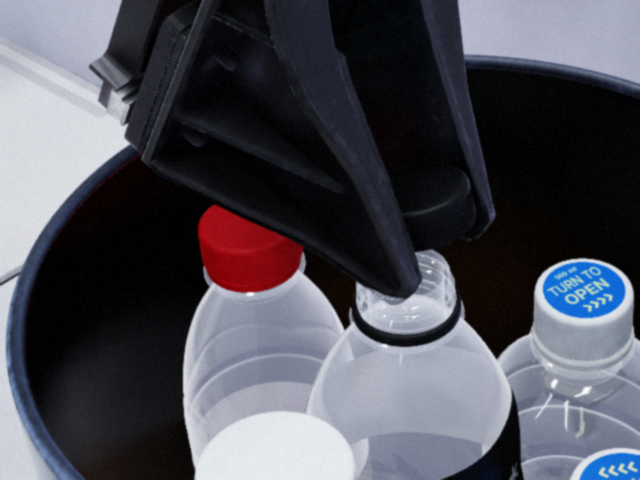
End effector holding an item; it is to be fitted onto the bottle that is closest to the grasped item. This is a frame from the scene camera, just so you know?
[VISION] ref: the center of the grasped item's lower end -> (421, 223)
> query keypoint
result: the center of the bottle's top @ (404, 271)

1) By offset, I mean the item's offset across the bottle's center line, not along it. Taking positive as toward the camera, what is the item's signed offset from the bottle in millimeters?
-10.1 mm
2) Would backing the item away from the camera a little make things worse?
Yes
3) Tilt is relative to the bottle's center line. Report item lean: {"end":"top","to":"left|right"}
{"end":"top","to":"left"}
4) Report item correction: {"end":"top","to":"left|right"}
{"end":"top","to":"right"}
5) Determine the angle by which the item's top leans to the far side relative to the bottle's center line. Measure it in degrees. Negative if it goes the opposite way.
7.6
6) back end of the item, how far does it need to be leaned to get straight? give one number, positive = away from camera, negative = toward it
-7.6°
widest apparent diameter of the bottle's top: 89 px
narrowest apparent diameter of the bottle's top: 57 px
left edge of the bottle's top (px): (359, 273)
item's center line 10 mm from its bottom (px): (415, 192)
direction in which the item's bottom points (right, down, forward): [0.21, 0.85, 0.49]
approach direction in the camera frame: [0.07, 0.78, 0.62]
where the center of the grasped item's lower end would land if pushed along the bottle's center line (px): (422, 248)
